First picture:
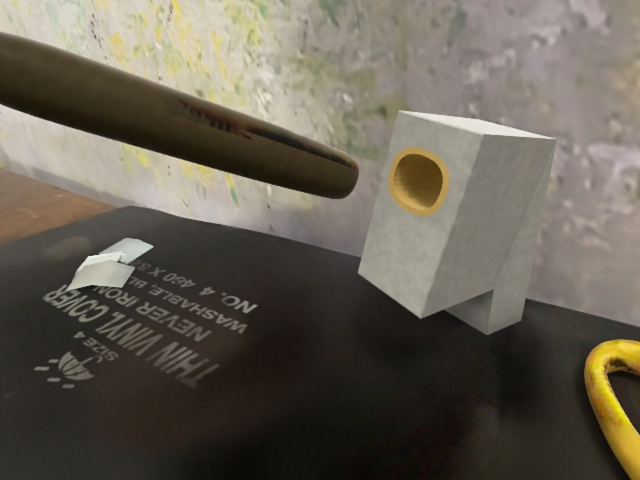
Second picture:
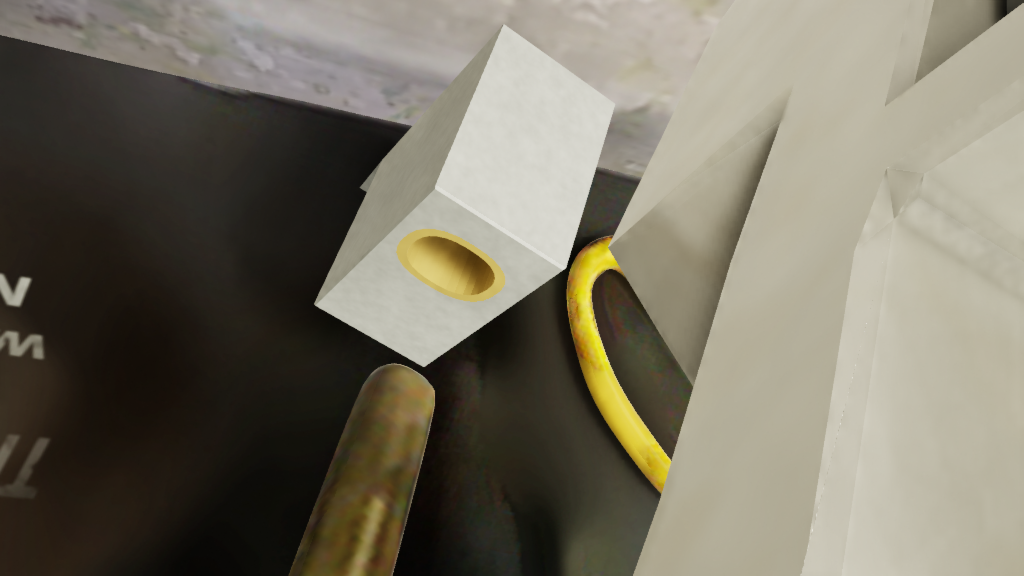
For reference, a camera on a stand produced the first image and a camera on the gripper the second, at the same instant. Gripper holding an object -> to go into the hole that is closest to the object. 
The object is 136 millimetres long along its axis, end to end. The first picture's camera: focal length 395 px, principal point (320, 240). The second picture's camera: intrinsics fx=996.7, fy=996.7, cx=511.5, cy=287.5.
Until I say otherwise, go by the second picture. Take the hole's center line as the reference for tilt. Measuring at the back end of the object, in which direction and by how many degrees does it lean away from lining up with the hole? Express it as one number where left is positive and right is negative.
-3°
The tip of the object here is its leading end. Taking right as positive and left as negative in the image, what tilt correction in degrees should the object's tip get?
3°
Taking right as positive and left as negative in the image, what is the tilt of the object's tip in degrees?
-3°
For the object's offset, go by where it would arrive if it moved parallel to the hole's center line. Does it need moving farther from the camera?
Yes.
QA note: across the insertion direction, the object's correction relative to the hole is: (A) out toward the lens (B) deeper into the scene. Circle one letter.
B
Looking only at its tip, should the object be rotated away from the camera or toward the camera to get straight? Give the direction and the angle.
Toward the camera, 14°
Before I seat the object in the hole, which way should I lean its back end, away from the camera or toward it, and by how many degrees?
Away from the camera, by 14 degrees.
